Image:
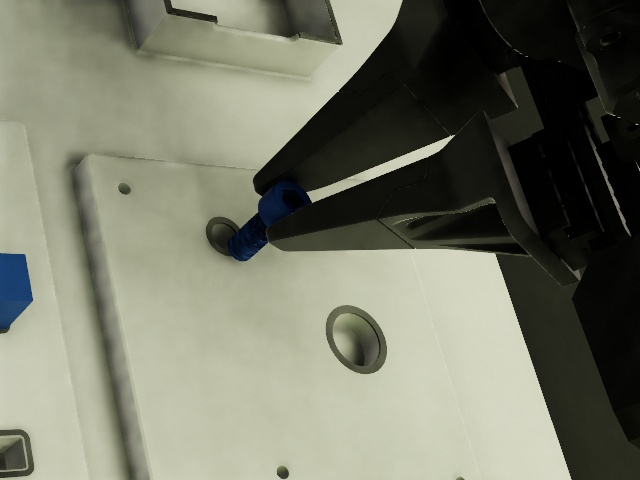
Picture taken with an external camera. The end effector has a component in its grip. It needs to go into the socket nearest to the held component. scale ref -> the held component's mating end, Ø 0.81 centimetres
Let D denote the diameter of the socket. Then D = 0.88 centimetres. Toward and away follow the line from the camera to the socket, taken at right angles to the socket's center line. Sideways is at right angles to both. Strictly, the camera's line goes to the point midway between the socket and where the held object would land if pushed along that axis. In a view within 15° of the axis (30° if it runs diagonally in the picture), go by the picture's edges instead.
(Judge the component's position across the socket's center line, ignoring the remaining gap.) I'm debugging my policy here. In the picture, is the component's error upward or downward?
Downward

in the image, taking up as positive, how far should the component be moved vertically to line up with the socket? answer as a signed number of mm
+5 mm
